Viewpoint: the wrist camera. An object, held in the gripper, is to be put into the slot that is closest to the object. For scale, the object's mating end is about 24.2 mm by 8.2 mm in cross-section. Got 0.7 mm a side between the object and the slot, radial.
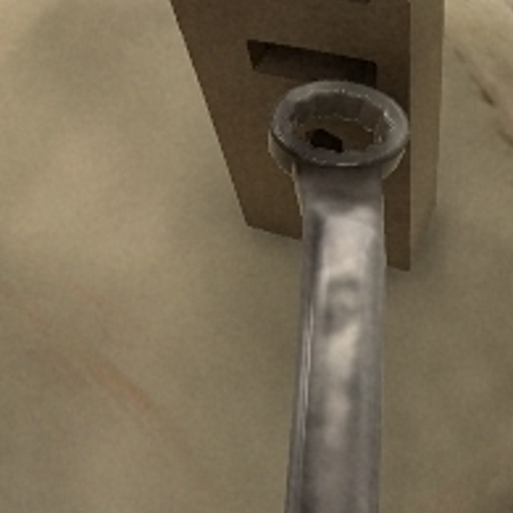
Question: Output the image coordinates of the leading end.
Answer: [338, 91]

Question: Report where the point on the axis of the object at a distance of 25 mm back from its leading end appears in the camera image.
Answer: [335, 207]

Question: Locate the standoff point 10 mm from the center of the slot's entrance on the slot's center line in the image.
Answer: [292, 102]

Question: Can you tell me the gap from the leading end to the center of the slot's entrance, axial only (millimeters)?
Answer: 5.0

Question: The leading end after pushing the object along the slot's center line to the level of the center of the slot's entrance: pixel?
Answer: [347, 73]

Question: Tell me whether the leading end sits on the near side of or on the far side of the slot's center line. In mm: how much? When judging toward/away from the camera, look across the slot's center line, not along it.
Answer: 2.9 mm to the near side

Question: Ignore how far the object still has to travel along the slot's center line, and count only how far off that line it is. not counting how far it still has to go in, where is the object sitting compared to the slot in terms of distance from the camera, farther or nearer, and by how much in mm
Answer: nearer, 2.9 mm

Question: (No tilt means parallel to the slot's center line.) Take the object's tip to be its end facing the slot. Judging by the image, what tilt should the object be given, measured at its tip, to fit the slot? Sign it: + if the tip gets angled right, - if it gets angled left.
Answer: 19°

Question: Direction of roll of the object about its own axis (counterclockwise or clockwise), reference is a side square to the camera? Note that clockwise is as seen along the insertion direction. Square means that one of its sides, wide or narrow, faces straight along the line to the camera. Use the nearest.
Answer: Clockwise

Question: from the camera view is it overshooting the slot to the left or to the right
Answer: to the right

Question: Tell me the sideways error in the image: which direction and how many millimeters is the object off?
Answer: Right, 6.3 mm

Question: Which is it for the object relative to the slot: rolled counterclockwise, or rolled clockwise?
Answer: Clockwise

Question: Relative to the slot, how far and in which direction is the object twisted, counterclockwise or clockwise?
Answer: It's twisted 10° clockwise.

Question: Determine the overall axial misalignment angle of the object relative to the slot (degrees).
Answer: 19
